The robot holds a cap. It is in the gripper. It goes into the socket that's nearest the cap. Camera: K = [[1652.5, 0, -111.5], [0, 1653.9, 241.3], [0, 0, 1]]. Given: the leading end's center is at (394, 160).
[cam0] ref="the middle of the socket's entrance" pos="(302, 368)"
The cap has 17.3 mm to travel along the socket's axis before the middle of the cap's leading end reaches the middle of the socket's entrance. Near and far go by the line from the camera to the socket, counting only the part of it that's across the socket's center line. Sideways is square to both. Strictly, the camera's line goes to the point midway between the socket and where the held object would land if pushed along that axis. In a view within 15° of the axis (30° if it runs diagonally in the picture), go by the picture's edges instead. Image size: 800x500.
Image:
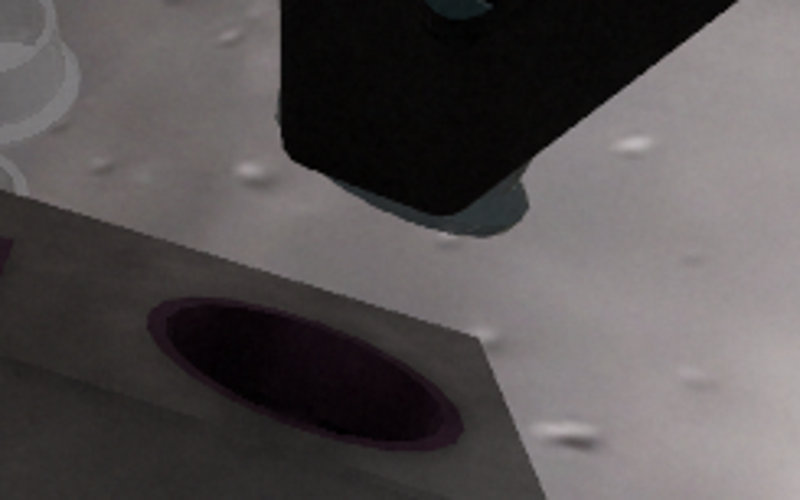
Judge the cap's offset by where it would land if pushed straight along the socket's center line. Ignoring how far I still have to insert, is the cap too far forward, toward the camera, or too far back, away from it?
It's too far back.
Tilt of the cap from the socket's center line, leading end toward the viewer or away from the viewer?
away
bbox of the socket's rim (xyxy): [165, 305, 445, 440]
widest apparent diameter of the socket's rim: 297 px
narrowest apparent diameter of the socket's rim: 95 px
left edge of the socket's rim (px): (167, 317)
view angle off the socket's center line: 71°
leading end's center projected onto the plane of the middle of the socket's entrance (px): (325, 340)
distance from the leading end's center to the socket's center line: 9.3 mm
